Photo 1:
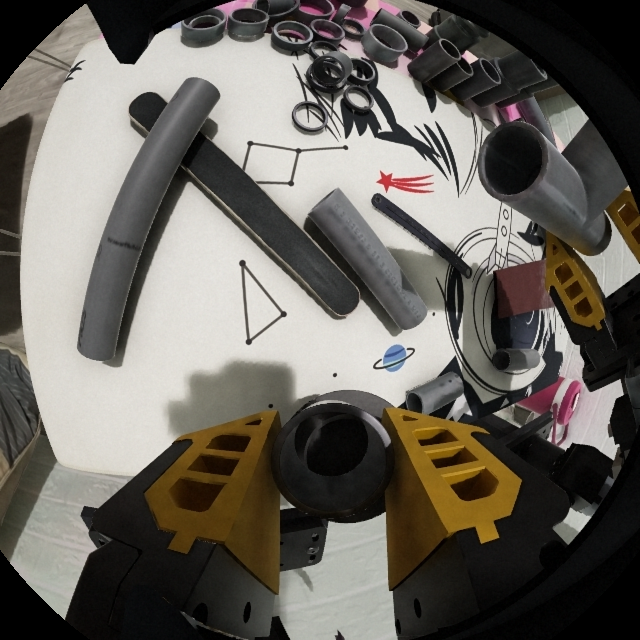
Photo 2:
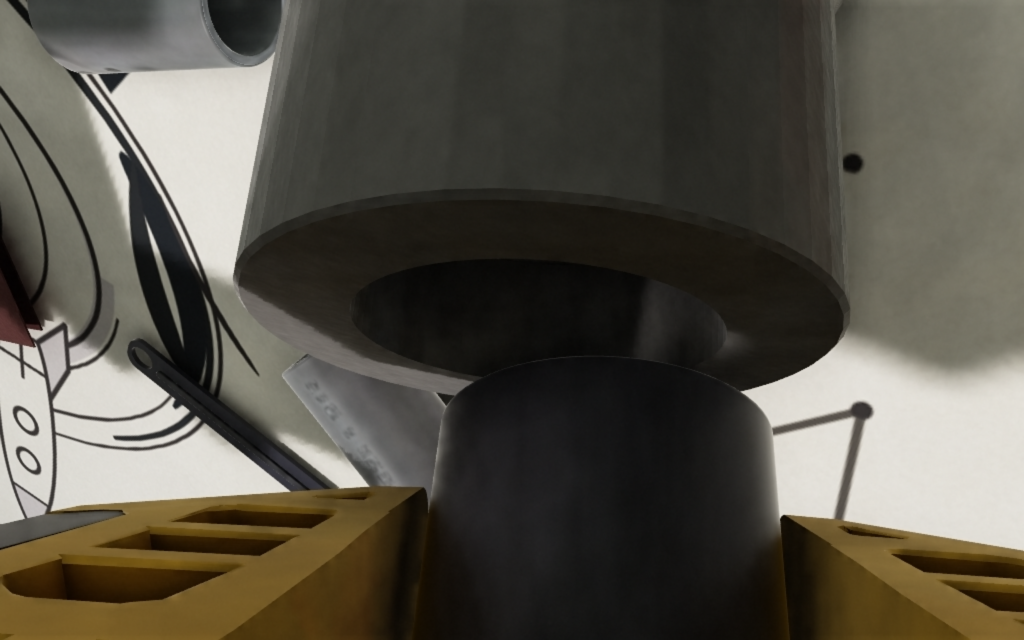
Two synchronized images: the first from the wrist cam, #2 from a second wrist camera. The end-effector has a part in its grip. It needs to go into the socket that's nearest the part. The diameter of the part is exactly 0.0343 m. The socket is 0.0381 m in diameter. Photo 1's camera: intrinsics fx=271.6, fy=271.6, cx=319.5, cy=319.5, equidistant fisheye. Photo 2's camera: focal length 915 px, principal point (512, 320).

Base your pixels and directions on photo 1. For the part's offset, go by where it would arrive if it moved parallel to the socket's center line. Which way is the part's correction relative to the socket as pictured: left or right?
Right
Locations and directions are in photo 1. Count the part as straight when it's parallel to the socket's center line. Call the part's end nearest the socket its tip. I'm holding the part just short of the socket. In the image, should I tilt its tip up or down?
Down
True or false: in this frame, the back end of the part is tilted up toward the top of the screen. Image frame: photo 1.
False
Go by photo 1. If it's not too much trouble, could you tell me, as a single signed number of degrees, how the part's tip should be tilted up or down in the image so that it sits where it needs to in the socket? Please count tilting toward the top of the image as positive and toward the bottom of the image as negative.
-13.4°
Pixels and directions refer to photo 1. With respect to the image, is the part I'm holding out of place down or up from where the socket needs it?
up
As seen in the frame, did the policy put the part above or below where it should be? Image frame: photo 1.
Above
